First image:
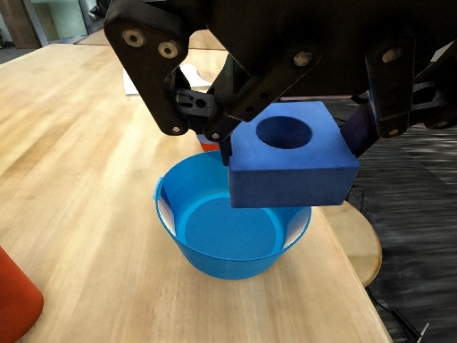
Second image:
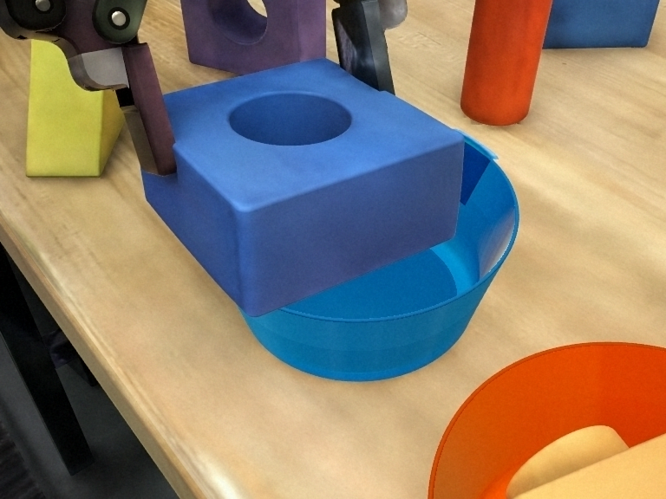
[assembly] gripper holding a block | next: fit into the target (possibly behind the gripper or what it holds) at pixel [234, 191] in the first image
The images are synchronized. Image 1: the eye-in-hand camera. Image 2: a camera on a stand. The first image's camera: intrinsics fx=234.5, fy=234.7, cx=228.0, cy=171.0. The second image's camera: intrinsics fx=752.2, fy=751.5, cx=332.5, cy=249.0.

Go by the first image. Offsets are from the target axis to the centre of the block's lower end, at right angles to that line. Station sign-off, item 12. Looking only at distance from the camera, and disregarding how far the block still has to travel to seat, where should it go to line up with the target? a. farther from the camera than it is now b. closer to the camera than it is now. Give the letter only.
b
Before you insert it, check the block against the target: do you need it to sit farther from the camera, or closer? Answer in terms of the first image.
Closer
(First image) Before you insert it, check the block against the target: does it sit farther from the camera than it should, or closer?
Farther
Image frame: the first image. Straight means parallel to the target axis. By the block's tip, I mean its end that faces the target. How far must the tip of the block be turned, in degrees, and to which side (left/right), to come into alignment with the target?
3.8 degrees, left
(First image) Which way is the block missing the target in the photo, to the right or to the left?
It's missing it to the right.
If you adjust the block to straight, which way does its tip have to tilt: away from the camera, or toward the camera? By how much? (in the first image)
Toward the camera, 6.6 degrees
